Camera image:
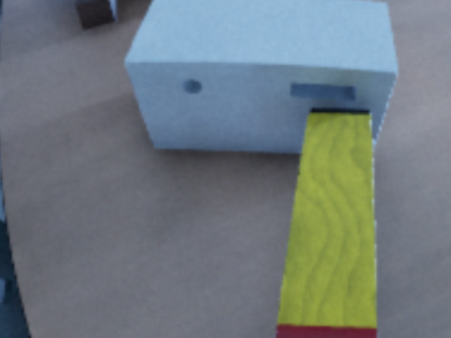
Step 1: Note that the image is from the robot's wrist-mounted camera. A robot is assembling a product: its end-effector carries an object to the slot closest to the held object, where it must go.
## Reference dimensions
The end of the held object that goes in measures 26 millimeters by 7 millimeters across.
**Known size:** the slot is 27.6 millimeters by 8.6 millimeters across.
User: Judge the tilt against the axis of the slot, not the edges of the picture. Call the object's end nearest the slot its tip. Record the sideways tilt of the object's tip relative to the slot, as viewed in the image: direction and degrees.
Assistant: Right, 4°
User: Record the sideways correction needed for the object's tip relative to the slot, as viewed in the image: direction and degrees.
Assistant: Left, 4°
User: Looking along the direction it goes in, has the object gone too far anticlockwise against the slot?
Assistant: Yes
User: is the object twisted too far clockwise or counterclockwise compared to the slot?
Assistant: counterclockwise
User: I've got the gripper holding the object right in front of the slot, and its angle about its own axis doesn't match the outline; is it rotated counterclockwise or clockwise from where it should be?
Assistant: It's rotated 7° counterclockwise from where it should be.
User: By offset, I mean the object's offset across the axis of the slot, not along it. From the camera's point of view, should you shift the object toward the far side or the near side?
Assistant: The near side
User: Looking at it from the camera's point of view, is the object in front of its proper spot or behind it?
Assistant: behind
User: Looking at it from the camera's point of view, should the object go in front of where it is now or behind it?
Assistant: front
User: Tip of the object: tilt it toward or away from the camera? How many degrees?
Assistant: Toward, 11°
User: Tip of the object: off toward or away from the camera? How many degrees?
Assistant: Away, 11°
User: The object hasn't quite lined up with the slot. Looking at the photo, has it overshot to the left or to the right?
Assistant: It has overshot to the right.
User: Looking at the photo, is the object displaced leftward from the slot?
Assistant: No
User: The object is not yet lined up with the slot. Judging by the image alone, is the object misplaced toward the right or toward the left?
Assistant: Toward the right
